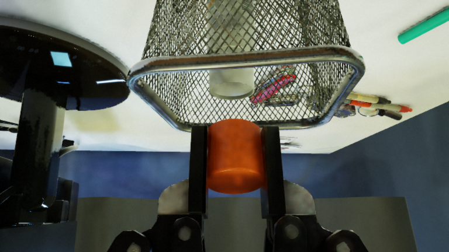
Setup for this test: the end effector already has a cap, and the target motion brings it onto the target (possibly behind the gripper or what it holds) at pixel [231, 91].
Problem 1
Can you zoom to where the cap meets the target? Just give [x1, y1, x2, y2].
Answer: [130, 30, 320, 220]
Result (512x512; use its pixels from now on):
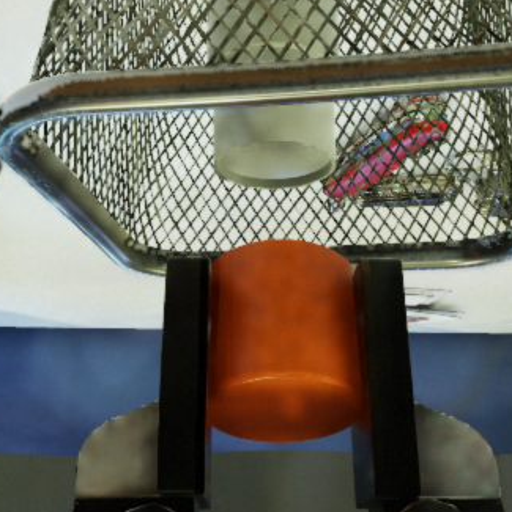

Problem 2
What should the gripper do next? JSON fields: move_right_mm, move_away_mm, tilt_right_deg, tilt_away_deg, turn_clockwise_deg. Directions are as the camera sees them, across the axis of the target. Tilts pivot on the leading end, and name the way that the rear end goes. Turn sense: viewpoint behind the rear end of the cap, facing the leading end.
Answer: {"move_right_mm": -0.5, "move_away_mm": 5.3, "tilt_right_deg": -1, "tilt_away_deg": 18, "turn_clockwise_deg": 0}

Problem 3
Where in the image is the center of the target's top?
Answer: (274, 167)

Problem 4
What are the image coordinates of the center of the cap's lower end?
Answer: (279, 283)

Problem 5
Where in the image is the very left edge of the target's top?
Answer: (213, 168)

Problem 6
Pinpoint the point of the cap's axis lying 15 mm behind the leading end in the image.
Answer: (281, 357)

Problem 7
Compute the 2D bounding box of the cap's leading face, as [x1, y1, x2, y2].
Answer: [202, 237, 355, 321]

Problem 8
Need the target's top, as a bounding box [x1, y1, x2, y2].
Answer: [213, 141, 335, 189]

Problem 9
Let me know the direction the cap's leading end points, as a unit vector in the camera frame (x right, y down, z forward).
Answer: [-0.01, -0.82, 0.57]

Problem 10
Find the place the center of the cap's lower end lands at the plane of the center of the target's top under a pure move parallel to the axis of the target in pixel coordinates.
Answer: (277, 155)
